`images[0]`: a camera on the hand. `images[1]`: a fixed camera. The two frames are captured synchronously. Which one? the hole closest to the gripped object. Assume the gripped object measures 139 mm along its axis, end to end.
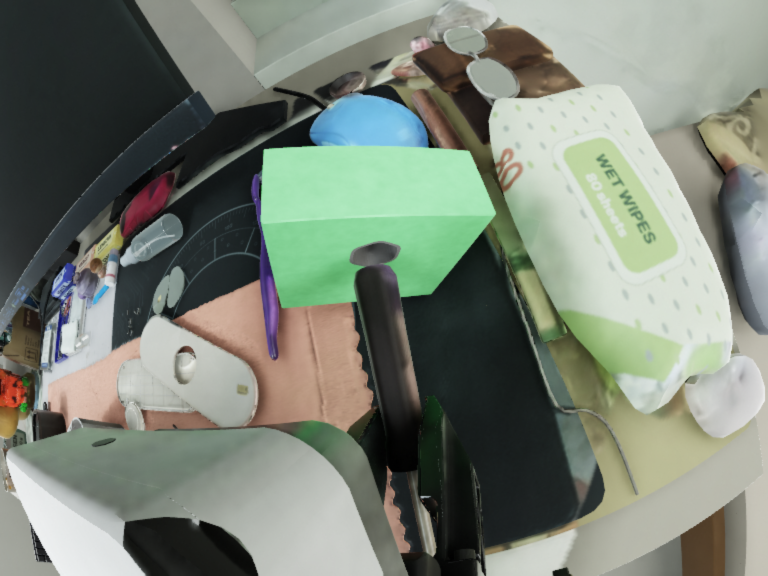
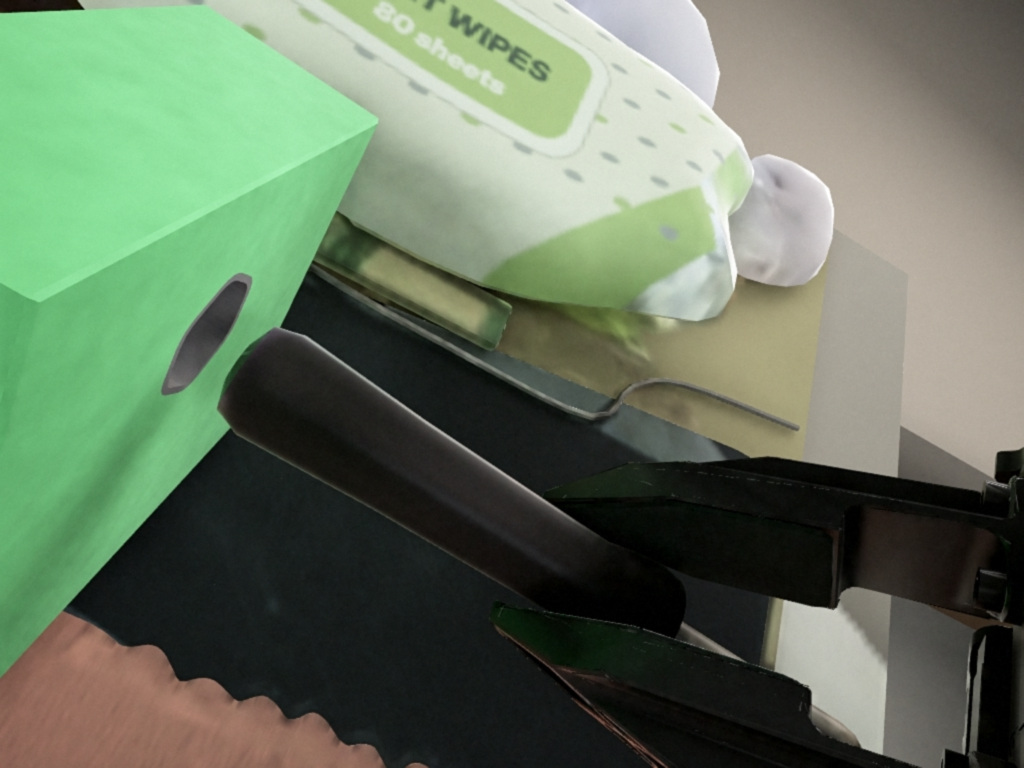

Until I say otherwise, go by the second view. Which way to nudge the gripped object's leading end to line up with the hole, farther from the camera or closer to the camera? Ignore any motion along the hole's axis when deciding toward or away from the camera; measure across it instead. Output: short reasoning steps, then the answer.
The second view: leading end at (238, 362), hole at (209, 334)
The first view: leading end at (372, 268), hole at (374, 254)
Let g be the gap along the axis, d the offset away from the second view's camera, and s the offset downward in the second view
s ≈ 1.6 mm
In the second view it looks 6.0 mm out along the axis: 0.97 g + 0.23 d = 6.0
In the first view it looks -2.2 mm across the axis (right is positive): 0.6 d - 0.8 s = -2.2
Solving: g = 6.5 mm, d = -1.5 mm
So: farther
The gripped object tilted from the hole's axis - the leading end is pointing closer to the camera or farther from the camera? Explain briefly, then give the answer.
Leading end at (238, 362)
50 mm back along its center line: (494, 523)
If it were straight, that would be at (504, 517)
The difference has a component of 4.6 px farther from the camera
At about 1.31 px/mm, that's 4.6 / 1.31 = 3.5 mm
Its back end leans asin(3.5 / 50) = 4° that way, so its leading end points closer to the camera
So: closer
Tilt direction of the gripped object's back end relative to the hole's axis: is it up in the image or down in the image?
down
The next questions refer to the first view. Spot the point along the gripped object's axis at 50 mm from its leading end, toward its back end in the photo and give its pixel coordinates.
(395, 382)
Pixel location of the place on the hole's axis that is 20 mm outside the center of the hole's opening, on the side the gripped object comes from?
(382, 296)
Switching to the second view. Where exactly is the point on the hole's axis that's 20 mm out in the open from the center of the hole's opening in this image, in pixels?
(319, 398)
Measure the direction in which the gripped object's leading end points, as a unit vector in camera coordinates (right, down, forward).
[-0.81, -0.55, -0.20]
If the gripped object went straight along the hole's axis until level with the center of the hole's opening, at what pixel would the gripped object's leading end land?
(201, 341)
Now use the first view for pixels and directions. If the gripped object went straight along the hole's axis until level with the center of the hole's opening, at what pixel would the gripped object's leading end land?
(370, 255)
